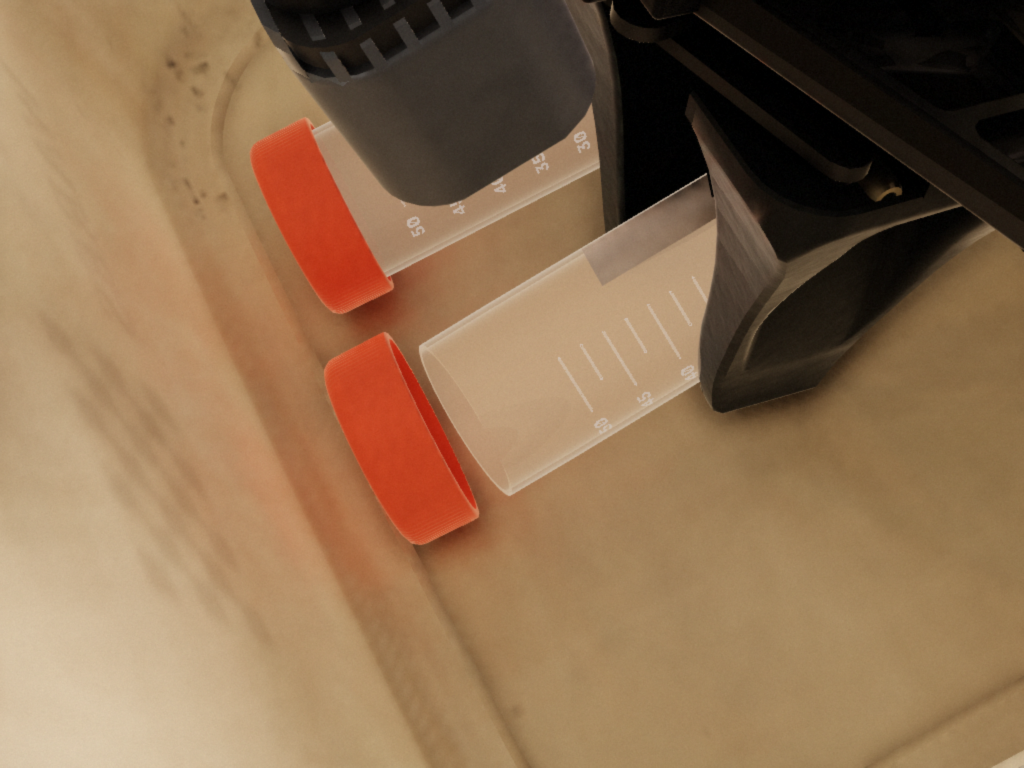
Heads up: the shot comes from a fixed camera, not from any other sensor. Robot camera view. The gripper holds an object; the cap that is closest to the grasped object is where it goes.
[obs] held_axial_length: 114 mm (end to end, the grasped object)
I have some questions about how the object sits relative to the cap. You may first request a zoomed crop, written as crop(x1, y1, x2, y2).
crop(240, 150, 820, 730)
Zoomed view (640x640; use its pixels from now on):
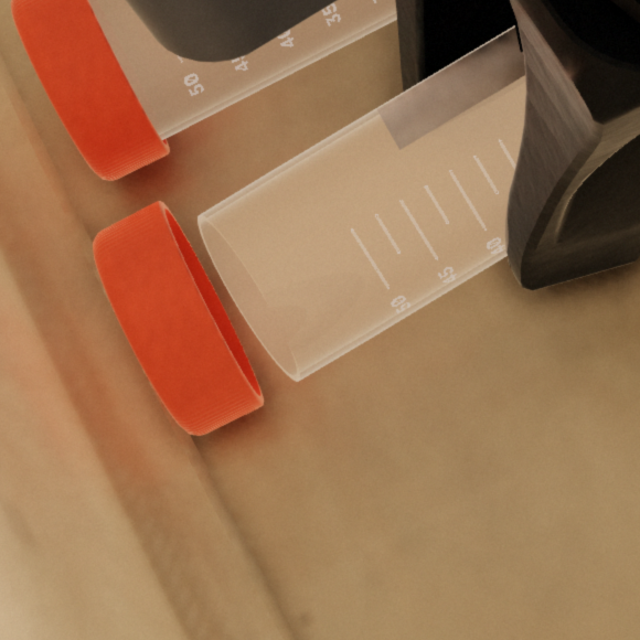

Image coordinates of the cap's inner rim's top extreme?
[165, 207]

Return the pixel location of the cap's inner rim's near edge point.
[206, 305]

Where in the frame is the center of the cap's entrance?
[212, 302]

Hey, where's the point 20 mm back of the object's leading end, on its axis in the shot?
[360, 231]

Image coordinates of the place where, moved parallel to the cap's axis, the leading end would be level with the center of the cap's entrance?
[219, 312]

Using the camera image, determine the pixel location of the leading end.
[249, 297]

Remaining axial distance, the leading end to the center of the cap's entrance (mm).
5 mm

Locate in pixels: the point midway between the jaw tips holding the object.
[515, 180]

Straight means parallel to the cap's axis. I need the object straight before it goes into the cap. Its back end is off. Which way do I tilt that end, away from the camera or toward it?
Away from the camera.

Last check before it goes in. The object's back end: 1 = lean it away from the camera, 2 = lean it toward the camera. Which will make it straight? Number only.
1

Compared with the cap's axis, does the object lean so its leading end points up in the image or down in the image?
down

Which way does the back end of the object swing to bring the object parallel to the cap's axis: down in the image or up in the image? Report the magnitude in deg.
4.1° down

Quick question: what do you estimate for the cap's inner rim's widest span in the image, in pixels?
210

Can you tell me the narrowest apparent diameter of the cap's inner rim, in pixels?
14

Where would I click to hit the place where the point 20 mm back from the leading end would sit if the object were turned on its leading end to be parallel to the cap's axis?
[365, 239]

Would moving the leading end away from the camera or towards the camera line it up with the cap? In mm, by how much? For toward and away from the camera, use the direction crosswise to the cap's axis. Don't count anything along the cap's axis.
Hard to tell from this view: probably between 7 mm towards and 4 mm away. I'd look again from closer, or from another side.

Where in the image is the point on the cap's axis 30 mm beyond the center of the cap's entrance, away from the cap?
[388, 212]

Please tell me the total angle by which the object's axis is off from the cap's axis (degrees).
7.1
